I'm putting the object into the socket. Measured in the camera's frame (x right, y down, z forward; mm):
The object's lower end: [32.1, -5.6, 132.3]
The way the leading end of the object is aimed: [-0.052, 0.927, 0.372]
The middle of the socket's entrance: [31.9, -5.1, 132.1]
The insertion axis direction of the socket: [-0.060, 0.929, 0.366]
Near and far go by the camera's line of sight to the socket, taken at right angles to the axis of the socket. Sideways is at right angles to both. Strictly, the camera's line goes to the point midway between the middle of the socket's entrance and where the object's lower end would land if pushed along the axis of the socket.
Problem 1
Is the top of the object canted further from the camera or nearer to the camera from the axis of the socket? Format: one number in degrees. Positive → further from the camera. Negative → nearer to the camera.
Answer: -1

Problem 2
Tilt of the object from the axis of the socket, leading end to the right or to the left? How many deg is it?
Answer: 0°

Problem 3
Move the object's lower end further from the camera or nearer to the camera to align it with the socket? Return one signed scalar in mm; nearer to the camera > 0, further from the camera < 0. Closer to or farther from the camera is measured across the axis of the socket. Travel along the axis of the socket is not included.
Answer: 0
